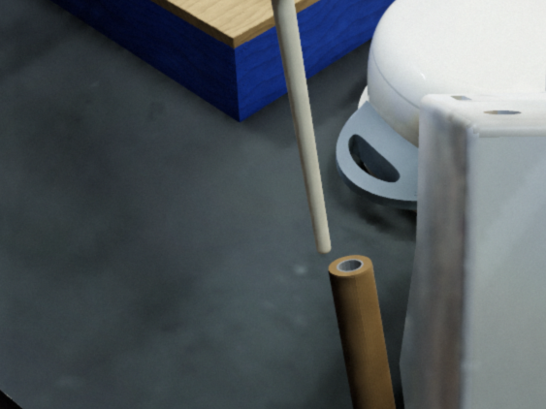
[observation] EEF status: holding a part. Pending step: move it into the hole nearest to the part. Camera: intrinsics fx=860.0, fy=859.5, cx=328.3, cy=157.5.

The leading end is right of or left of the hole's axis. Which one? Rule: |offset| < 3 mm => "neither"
Left
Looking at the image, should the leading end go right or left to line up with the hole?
Right
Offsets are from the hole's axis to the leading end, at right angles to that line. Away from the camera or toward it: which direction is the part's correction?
Toward the camera.
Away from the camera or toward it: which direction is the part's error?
Away from the camera.
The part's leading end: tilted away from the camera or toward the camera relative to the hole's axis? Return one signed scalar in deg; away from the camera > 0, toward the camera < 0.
6.1
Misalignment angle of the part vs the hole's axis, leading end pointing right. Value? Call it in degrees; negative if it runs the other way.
-0.8
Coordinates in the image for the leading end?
[324, 251]
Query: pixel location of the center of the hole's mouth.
[349, 265]
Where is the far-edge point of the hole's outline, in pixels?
[348, 260]
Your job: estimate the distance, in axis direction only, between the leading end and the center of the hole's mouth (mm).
2.6 mm
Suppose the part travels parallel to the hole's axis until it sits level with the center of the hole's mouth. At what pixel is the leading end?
[325, 260]
